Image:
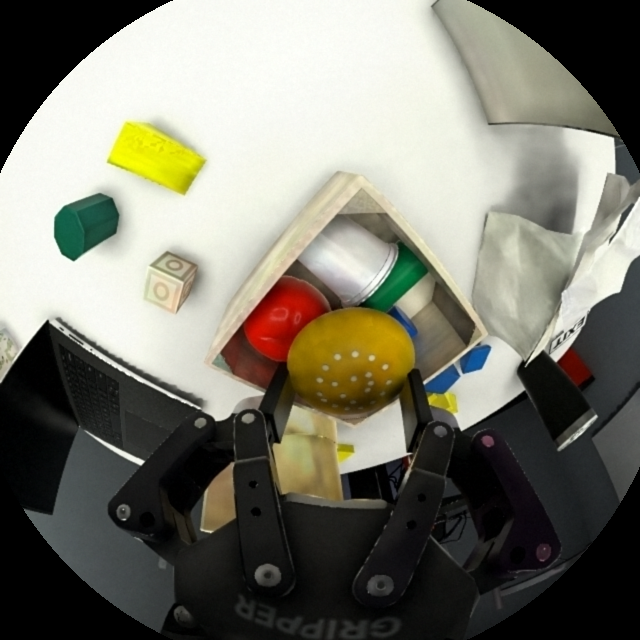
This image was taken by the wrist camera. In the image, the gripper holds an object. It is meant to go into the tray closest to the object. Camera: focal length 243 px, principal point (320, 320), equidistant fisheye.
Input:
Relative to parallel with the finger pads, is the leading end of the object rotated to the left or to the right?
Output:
Left
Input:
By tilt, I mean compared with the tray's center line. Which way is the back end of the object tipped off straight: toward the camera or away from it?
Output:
The back end is tipped toward the camera.
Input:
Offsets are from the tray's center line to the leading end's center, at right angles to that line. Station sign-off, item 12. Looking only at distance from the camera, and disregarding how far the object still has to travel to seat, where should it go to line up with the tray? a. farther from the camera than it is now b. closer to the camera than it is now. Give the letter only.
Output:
a
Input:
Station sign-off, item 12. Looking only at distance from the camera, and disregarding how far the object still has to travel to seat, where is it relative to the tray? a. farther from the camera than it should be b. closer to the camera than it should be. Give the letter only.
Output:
b
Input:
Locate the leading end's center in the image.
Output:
(350, 359)
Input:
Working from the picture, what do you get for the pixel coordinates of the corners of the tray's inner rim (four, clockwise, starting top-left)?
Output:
(360, 186), (482, 335), (354, 425), (211, 363)
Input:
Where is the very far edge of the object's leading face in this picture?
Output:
(360, 395)
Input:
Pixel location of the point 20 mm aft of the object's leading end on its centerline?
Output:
(356, 387)
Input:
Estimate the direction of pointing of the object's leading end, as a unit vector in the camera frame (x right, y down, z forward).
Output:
[-0.03, -0.54, 0.84]
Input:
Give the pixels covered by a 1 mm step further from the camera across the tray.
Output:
1.2
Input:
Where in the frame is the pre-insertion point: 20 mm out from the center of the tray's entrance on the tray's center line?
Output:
(366, 378)
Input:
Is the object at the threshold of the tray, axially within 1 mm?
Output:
No
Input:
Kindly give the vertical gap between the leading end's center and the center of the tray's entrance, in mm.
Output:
7.4 mm
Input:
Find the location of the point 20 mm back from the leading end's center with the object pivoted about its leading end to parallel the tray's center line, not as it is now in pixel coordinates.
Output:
(357, 389)
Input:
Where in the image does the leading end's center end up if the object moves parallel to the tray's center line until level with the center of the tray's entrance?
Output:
(348, 349)
